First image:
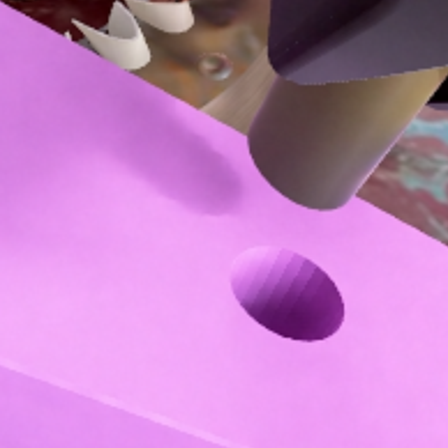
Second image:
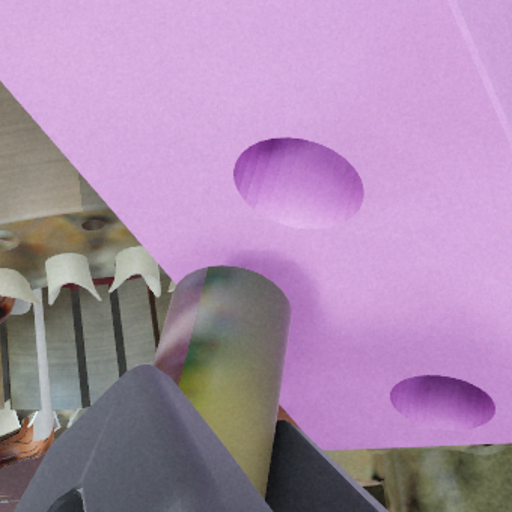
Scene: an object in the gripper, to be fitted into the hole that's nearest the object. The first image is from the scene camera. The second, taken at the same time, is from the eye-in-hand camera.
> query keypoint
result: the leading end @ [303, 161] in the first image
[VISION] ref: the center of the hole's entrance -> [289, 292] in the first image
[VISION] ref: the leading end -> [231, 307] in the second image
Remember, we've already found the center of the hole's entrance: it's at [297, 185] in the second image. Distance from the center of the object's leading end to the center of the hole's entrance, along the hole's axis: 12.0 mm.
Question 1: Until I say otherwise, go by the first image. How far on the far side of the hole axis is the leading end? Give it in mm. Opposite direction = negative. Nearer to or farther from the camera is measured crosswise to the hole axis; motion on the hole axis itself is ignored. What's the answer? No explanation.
7.2
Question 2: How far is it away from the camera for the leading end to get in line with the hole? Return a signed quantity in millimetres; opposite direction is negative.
-7.2
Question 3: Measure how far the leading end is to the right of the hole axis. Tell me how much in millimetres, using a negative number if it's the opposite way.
-5.6
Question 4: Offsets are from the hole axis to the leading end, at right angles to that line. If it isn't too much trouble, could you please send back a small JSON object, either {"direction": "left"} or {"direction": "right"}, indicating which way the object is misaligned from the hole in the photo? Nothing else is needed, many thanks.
{"direction": "left"}
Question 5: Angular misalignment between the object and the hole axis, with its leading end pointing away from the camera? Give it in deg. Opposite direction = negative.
7
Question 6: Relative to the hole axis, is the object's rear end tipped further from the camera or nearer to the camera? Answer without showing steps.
Nearer
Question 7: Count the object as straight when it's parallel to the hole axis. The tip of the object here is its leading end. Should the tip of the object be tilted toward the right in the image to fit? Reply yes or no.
yes
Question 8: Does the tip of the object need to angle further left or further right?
Further right
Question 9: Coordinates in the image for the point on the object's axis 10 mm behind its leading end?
[344, 98]
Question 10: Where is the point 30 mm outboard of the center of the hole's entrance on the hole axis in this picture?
[411, 82]
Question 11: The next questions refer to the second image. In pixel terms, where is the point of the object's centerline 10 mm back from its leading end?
[216, 380]
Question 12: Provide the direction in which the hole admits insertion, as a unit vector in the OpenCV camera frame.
[0.23, -0.76, 0.61]
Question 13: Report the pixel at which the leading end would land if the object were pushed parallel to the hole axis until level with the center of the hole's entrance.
[256, 224]
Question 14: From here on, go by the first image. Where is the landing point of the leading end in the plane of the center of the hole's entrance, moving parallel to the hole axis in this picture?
[266, 234]
